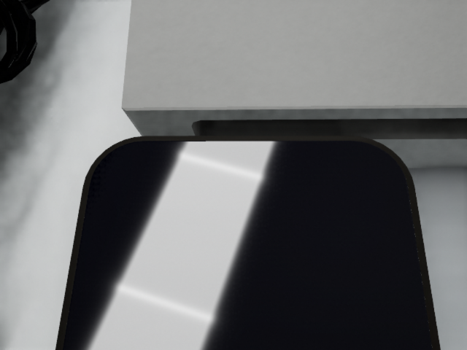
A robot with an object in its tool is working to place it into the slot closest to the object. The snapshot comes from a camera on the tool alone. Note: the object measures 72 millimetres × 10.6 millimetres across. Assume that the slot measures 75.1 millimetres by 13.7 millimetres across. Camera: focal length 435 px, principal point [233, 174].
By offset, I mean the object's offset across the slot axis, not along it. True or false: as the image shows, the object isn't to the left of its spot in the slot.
False

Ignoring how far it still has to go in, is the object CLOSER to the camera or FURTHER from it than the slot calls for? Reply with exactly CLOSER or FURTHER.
CLOSER

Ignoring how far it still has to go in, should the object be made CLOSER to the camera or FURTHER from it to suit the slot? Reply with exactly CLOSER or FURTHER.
FURTHER

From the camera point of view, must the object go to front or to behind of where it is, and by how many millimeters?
To behind, 10 mm

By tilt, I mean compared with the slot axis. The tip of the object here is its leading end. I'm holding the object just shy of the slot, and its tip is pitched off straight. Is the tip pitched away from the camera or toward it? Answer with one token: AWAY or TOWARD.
AWAY

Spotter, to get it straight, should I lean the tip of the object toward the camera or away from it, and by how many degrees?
Toward the camera, 8°

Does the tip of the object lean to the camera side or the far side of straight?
It leans to the far side, by 8°.
